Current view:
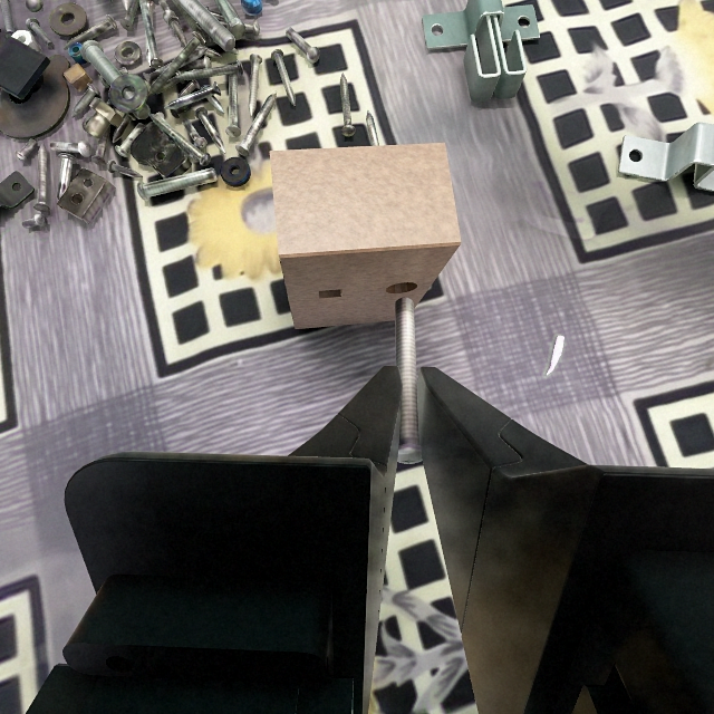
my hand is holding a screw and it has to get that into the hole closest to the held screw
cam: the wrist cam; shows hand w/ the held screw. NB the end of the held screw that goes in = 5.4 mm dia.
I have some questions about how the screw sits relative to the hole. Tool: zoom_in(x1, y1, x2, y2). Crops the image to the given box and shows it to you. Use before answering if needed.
zoom_in(310, 260, 460, 410)
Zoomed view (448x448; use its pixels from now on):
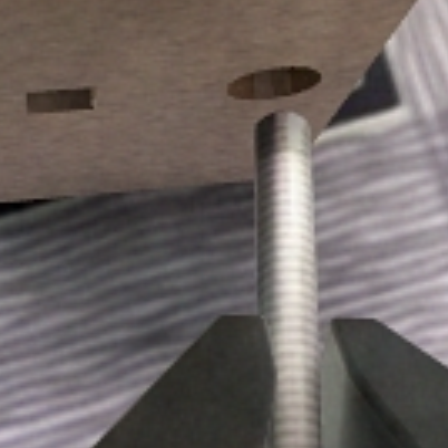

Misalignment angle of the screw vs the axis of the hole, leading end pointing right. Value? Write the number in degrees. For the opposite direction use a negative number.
5

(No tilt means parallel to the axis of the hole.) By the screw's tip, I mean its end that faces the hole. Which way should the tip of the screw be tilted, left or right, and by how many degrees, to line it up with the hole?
Left, 5 degrees

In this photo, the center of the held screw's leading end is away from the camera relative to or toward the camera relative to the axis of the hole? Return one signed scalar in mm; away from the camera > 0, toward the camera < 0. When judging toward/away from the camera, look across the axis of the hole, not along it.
0.1

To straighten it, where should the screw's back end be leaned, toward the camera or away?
It should be leaned away from the camera.

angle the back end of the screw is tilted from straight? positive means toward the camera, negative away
+23°
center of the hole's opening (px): (273, 84)
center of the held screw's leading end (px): (281, 124)
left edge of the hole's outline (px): (224, 91)
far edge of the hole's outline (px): (275, 98)
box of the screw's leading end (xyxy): [253, 106, 309, 141]
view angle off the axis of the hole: 72 degrees
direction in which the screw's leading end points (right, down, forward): [0.03, -0.85, 0.53]
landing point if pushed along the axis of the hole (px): (275, 83)
